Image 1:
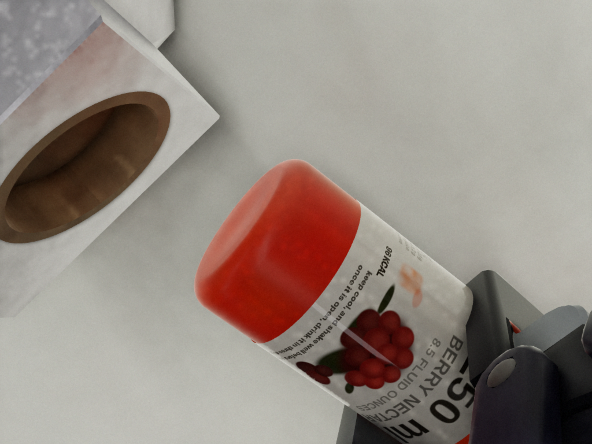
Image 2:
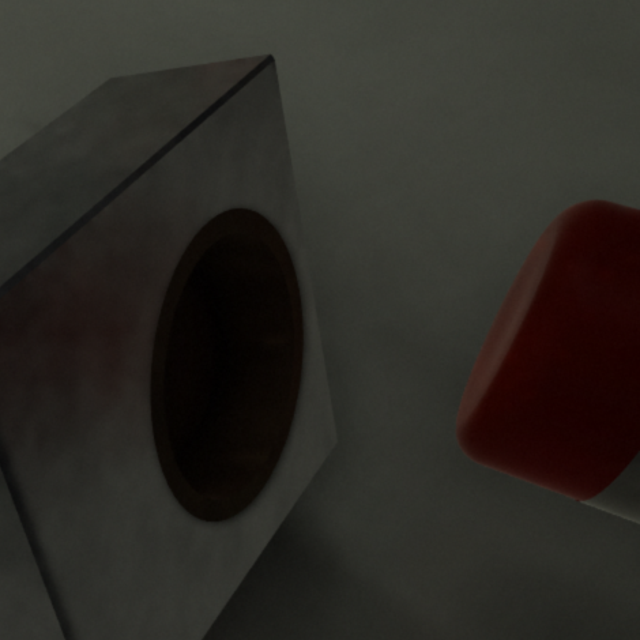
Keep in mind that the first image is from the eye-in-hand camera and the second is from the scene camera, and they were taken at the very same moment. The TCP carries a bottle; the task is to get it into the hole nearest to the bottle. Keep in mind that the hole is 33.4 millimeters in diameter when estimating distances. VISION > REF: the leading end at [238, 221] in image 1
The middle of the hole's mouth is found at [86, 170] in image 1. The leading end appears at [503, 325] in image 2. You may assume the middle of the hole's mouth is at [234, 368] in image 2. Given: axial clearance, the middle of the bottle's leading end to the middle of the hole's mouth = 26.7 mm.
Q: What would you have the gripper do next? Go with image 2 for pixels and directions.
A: Tilt the bottle's tail end 17° up in the image and 22° closer to the camera, pivoting on its leading end. Shift the bottle 6.8 mm down in the image and 12.8 mm closer to the camera. Then push it straight in.
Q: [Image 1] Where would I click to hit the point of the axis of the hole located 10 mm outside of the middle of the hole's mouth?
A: [120, 209]
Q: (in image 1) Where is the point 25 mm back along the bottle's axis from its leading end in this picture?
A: [344, 299]
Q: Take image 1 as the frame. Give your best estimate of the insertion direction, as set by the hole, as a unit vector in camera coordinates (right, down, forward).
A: [-0.67, -0.72, 0.19]
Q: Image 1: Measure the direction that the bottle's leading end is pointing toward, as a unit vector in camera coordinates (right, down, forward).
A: [-0.77, -0.58, -0.25]
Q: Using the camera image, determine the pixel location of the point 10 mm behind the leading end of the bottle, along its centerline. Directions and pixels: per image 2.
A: [596, 355]
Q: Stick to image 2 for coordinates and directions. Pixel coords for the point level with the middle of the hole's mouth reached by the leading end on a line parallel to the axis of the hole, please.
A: [285, 317]
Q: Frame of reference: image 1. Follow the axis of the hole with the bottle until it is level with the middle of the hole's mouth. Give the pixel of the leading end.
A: [144, 117]
